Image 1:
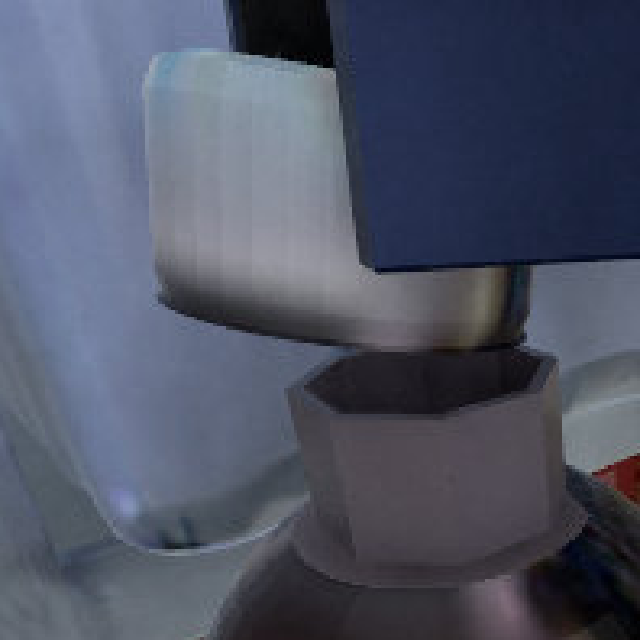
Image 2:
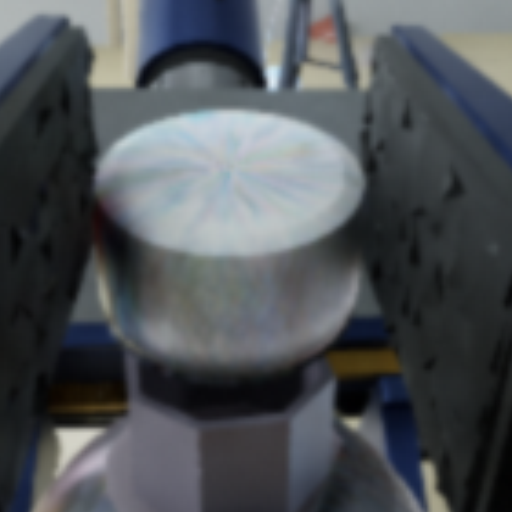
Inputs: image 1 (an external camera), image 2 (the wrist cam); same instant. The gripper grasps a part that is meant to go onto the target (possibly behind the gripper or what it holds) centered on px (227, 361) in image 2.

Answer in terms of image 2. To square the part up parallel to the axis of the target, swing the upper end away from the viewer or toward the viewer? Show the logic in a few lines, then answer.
Lower end at (228,290)
10 mm back along its center line: (228,226)
If it were straight, that would be at (229,217)
The difference has a component of 7.1 px toward the viewer
At about 3.29 px/mm, that's 7.1 / 3.29 = 2.2 mm
Its upper end leans asin(2.2 / 10) = 13° that way, so its lower end points away from the viewer
=> away

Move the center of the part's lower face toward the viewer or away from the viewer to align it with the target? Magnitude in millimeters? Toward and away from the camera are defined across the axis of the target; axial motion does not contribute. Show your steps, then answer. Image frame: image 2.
Image 2: lower end at (228,290), target at (227,361)
Image 1: lower end at (354,311), target at (427,371)
Let g be the gap along the axis, d the offset away from image 2's camera, and s the offset to the right in image 2
s ≈ 0.2 mm
In image 2 it looks 8.9 mm out along the axis: 0.83 g + 0.56 d = 8.9
In image 1 it looks -5.7 mm across the axis (right is positive): -0.96 d - 0.28 s = -5.7
Solving: g = 6.8 mm, d = 5.9 mm
=> toward, 5.9 mm
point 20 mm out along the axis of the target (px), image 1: (395,150)
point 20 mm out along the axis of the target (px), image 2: (228,212)
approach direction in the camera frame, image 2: [-0.02, 0.92, 0.39]
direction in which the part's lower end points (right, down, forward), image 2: [-0.02, 0.81, 0.58]
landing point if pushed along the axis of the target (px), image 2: (228,336)
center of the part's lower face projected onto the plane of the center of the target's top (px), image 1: (367,382)

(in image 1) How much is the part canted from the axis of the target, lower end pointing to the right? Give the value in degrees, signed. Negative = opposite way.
-12
